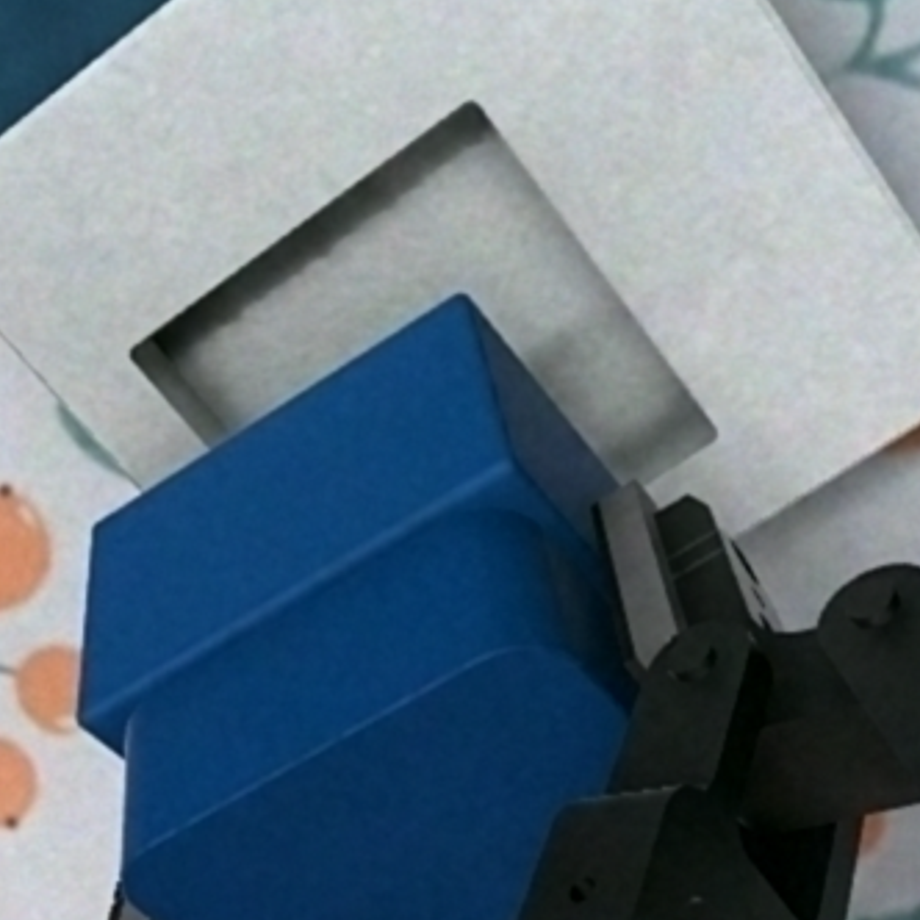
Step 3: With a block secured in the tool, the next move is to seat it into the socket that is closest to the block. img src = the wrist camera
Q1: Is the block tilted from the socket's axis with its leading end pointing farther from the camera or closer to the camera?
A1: closer
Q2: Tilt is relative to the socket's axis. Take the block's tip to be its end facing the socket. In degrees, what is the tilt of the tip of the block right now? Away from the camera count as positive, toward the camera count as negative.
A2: -13°
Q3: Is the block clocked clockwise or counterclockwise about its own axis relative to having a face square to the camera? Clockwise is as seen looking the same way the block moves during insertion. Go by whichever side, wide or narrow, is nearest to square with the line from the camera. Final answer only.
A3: counterclockwise
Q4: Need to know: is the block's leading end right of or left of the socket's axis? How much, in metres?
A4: left, 0.003 m
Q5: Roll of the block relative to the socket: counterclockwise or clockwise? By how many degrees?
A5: clockwise, 2°
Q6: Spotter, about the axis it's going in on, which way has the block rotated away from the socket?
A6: Clockwise
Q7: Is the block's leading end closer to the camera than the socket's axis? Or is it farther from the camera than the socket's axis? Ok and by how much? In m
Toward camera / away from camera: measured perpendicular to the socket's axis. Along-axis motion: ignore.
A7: farther, 0.018 m
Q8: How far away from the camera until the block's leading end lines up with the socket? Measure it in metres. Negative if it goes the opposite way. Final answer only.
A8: -0.018
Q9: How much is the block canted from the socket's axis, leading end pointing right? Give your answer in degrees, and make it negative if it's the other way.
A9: -9
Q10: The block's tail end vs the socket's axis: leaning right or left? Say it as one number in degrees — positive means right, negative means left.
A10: 9
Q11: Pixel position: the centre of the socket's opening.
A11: [426, 394]
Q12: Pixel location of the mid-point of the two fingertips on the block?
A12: [431, 678]
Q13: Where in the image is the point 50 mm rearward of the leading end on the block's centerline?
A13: [446, 822]
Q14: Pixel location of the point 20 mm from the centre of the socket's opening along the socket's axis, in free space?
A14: [424, 449]
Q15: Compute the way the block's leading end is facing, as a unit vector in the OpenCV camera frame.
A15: [-0.13, -0.57, 0.81]
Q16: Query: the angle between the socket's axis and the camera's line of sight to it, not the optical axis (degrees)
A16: 22°
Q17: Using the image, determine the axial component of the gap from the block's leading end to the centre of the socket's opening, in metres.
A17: 0.014 m
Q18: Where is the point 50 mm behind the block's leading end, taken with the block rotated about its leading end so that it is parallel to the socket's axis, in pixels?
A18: [386, 748]
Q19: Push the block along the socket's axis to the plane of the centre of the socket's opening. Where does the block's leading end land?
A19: [401, 501]
